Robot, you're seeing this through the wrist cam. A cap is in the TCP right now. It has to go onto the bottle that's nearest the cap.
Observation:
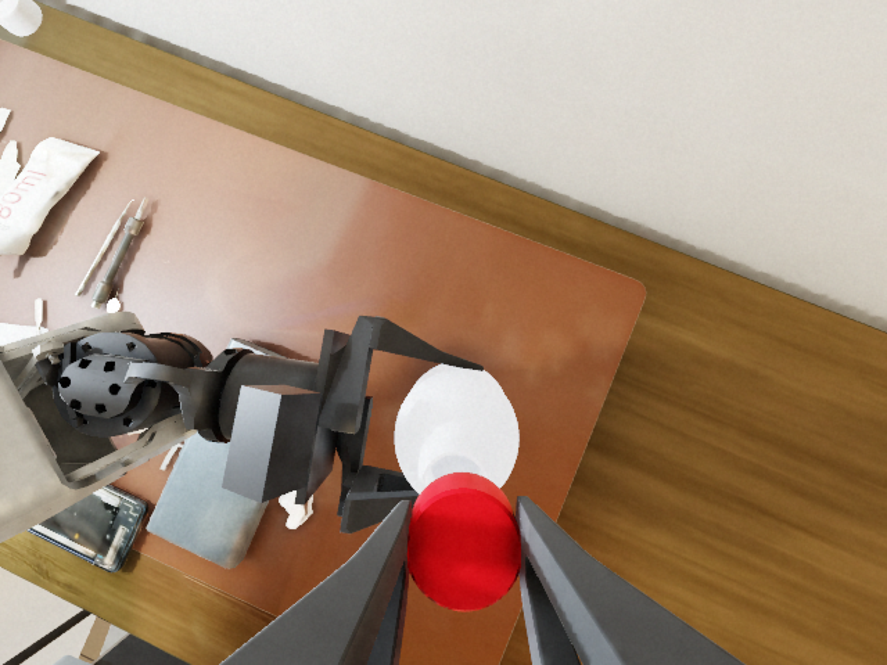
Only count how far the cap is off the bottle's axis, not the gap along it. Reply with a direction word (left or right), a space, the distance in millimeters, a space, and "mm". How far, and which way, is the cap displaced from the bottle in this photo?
right 2.5 mm
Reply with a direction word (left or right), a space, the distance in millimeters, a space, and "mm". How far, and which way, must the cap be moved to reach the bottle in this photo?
left 2.5 mm
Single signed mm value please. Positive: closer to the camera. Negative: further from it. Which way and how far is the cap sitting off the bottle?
-3.4
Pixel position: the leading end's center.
(462, 525)
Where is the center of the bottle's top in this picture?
(455, 485)
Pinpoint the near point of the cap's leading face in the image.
(462, 471)
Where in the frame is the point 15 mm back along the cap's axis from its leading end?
(464, 550)
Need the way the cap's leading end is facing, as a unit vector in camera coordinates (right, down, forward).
[0.02, 0.09, 1.00]
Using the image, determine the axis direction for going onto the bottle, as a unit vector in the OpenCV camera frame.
[0.04, 0.07, 1.00]
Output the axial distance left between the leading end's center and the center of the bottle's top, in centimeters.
2.43 cm
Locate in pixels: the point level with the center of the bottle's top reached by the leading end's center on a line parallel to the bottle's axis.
(461, 495)
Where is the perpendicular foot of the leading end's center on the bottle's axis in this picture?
(454, 513)
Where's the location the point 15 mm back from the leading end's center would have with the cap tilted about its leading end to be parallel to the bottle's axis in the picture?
(463, 551)
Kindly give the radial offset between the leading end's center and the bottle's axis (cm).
0.42 cm
